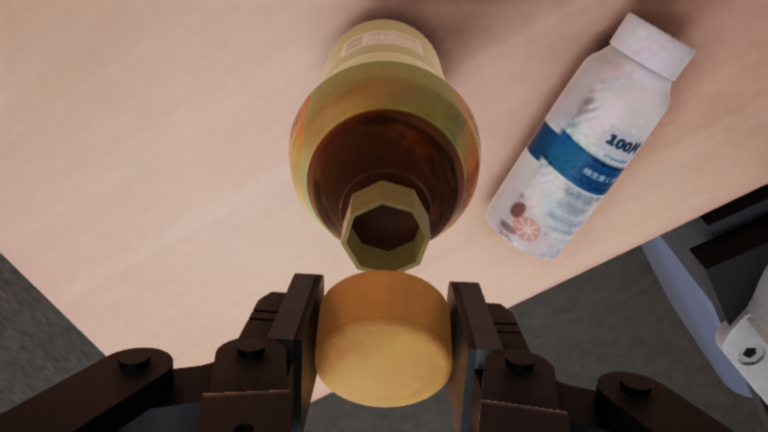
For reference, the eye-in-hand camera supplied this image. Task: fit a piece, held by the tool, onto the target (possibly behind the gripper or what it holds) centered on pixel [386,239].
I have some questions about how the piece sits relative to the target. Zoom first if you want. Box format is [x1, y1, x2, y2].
[250, 160, 500, 410]
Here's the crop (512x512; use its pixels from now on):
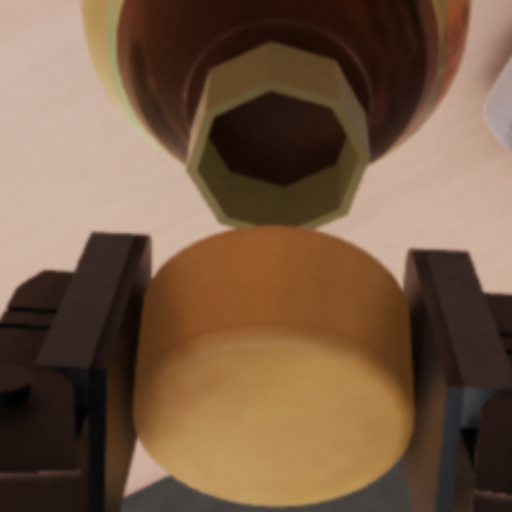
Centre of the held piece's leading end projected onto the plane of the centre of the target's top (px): (276, 164)
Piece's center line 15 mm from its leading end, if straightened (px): (274, 398)
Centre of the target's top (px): (278, 163)
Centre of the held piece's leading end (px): (275, 314)
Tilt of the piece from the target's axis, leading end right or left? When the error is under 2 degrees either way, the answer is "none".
none
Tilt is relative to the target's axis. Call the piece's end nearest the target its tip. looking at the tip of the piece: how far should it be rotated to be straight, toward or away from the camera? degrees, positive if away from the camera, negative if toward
+12.7°
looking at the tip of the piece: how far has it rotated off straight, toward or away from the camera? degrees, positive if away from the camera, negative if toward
-12.7°
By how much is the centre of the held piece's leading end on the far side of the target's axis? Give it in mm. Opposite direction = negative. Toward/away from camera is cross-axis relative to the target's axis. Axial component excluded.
0.1
